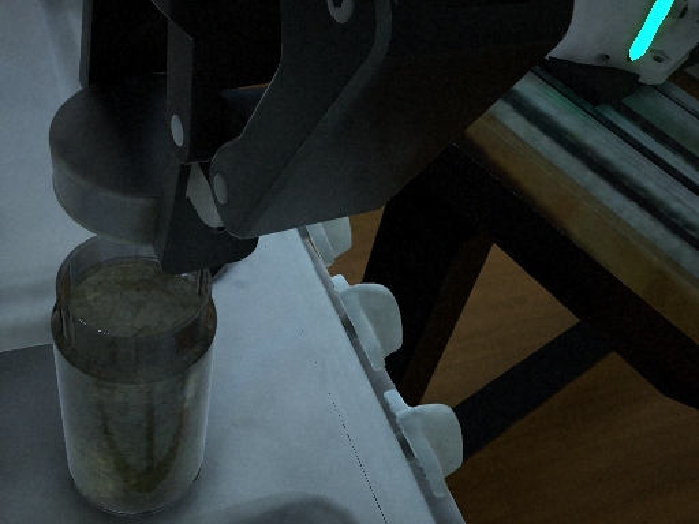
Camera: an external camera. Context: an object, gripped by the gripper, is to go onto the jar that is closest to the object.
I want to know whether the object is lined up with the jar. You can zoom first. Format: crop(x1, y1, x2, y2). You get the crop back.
crop(0, 20, 410, 430)
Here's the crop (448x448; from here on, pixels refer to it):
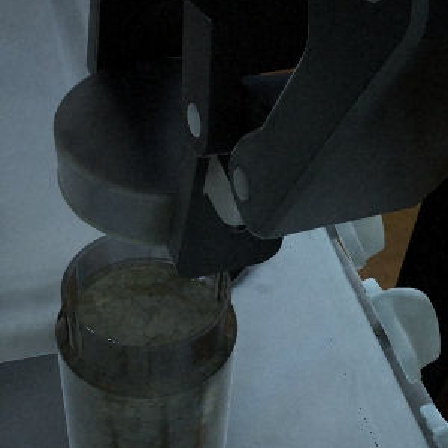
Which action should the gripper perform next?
Tilt the object's upper end 2 deg right, pivoting on its leading end. Move the object 5.0 mm left and 3.3 mm to the near side. Then slide it straight on.
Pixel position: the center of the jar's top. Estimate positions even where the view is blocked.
(148, 285)
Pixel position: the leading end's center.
(172, 171)
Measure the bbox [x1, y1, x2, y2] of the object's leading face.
[57, 104, 281, 249]
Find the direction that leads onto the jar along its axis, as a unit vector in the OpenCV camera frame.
[-0.18, 0.67, 0.72]
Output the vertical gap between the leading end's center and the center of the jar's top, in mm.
32.7 mm
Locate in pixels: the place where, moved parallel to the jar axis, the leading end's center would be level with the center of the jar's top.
(170, 274)
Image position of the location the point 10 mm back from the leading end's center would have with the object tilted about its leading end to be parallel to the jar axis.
(172, 134)
